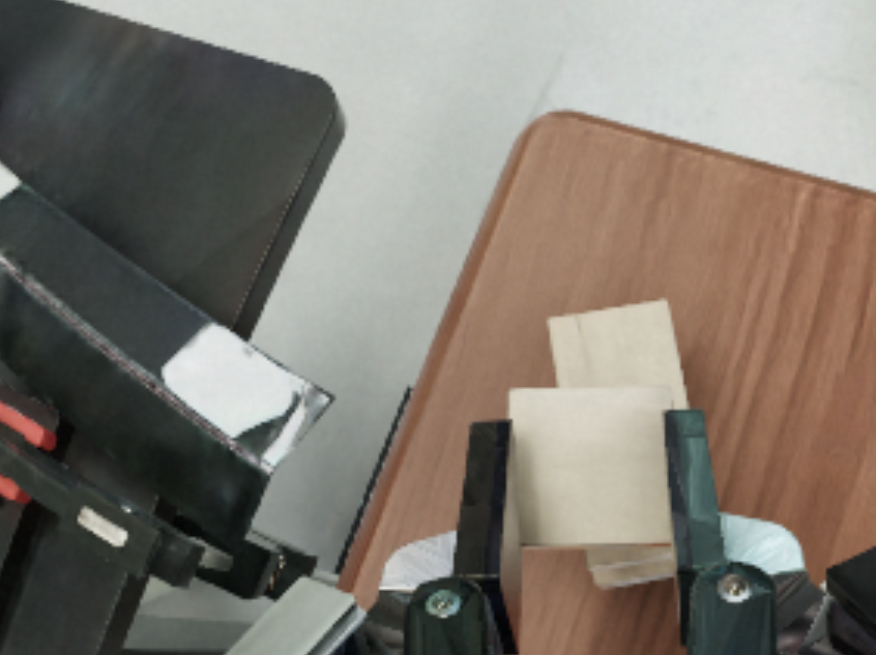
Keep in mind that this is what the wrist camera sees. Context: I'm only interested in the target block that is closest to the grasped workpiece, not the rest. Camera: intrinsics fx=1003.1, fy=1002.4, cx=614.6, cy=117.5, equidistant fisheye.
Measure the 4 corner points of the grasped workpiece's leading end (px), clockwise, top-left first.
[517, 403], [670, 398], [677, 546], [518, 550]
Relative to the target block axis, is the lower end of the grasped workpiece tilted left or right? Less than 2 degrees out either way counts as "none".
none
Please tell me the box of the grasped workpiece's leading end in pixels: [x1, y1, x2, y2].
[517, 398, 677, 550]
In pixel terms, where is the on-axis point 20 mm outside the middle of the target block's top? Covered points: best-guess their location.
[587, 443]
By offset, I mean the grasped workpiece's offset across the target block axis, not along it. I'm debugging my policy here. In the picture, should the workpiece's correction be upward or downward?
Upward
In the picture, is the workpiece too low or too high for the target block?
It's too low in the picture.
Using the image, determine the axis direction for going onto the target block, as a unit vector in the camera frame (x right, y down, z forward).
[0.03, 0.48, 0.88]
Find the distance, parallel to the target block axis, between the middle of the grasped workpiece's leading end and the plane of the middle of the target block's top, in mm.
Unclear when looking along the axis: about 0 to 15 mm. A side view would settle it.
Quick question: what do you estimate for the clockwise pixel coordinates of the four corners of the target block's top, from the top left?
[517, 389], [663, 383], [672, 533], [519, 538]
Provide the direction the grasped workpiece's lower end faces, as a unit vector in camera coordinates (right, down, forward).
[0.03, 0.47, 0.88]
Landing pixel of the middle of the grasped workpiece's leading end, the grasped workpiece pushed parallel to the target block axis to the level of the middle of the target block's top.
[597, 479]
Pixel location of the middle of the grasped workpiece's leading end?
[595, 474]
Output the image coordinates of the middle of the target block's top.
[592, 460]
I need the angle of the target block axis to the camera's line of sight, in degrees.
10 degrees
